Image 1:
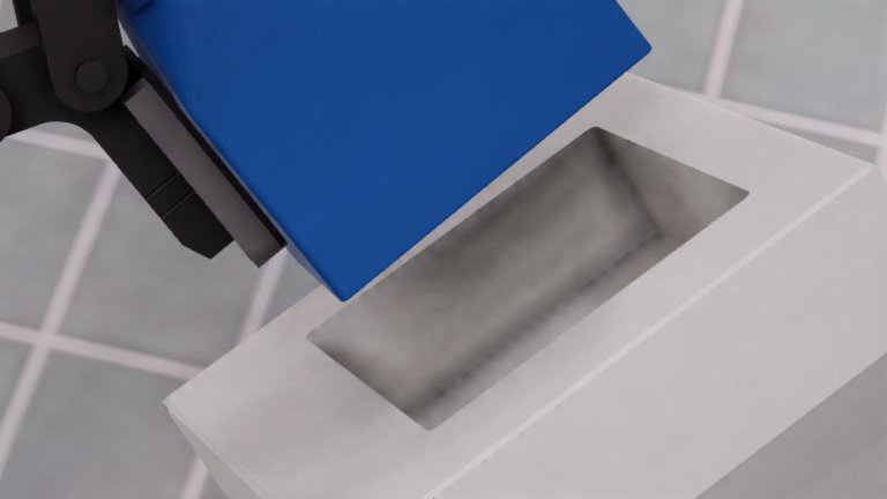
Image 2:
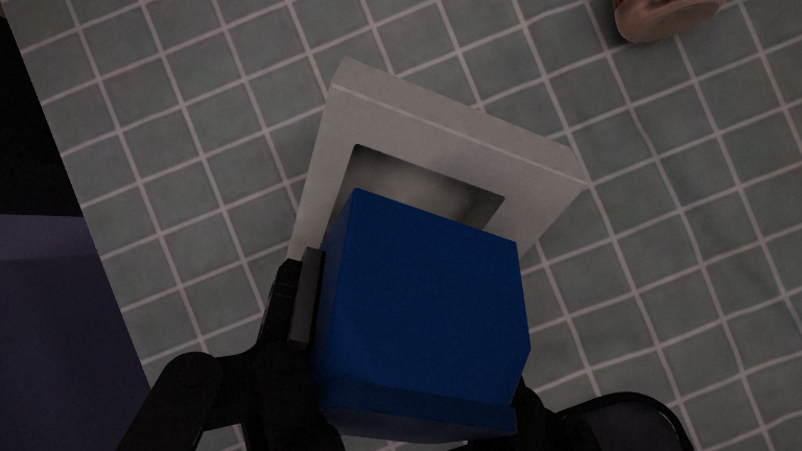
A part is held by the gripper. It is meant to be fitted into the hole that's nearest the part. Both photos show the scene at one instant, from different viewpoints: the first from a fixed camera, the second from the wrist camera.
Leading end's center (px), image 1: (465, 161)
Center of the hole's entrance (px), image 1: (517, 268)
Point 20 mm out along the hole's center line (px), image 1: (458, 172)
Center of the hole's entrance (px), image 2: (404, 226)
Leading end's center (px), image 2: (402, 256)
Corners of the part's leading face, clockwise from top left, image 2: (354, 185), (518, 242), (432, 301), (306, 269)
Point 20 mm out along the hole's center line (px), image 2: (401, 260)
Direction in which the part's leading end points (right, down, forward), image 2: [0.06, -0.82, 0.57]
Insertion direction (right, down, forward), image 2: [0.06, -0.67, 0.74]
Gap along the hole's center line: 22.5 mm
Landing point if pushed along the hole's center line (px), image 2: (405, 219)
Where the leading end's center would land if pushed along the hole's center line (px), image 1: (532, 269)
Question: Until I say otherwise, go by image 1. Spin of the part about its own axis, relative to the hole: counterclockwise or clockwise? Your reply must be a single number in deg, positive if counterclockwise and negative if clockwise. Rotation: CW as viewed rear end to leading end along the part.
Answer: -5
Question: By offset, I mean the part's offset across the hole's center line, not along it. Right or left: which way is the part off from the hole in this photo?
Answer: It's off to the right.
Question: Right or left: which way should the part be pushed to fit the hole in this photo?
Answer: It should be pushed to the left.
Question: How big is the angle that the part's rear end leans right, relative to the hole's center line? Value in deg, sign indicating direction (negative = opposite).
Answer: -7
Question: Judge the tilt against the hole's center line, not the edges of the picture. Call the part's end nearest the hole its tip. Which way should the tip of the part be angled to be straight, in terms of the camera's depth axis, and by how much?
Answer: Away from the camera, 11°
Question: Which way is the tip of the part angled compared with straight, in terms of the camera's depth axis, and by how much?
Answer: Toward the camera, 11°
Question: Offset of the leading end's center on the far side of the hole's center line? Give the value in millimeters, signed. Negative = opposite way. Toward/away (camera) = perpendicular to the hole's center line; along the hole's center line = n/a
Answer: -4.1
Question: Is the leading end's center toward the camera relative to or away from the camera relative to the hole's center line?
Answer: Toward
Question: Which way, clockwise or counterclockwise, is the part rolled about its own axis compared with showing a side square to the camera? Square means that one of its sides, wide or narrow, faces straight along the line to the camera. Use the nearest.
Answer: Counterclockwise
